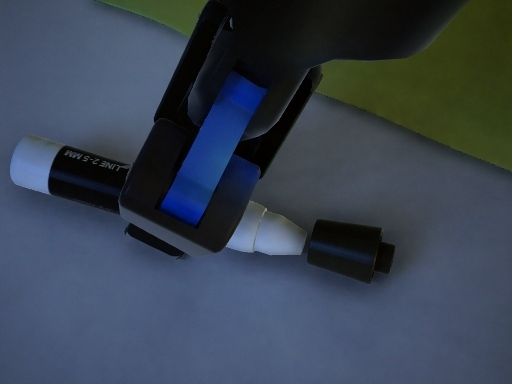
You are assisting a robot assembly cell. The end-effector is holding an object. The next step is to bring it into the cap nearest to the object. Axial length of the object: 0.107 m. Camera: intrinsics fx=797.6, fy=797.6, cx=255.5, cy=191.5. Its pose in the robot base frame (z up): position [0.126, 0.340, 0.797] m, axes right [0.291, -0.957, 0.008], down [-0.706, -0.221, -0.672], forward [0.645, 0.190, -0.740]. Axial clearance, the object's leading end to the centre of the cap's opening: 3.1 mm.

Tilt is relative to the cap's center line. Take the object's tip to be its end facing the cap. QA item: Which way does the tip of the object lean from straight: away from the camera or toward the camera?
The tip leans 3.3° away from the camera.
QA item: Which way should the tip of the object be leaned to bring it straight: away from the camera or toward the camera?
The tip should be leaned 3.3° toward the camera.
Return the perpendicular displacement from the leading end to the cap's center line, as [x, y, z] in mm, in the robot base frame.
[0.0, 0.0, 2.4]
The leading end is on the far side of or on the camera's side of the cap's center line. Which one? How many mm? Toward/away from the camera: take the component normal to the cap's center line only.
Can't tell exactly from this view: somewhere between 3.0 mm to the camera's side and 10.0 mm to the far side. A closer look or another angle would help.
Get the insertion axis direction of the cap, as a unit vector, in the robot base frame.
[0.00, -1.00, 0.01]
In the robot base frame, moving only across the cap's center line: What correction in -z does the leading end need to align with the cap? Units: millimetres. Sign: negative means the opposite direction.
-2.4
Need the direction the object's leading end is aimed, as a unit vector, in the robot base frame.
[-0.01, -1.00, -0.07]
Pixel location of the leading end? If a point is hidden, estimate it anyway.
[303, 243]
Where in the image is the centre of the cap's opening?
[312, 241]
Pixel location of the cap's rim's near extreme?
[310, 240]
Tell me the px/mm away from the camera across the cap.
0.3
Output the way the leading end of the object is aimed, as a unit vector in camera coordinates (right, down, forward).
[0.95, 0.28, -0.14]
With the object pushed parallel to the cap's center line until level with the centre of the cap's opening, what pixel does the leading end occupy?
[312, 245]
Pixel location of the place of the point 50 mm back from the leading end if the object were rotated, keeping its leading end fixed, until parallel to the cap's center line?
[169, 211]
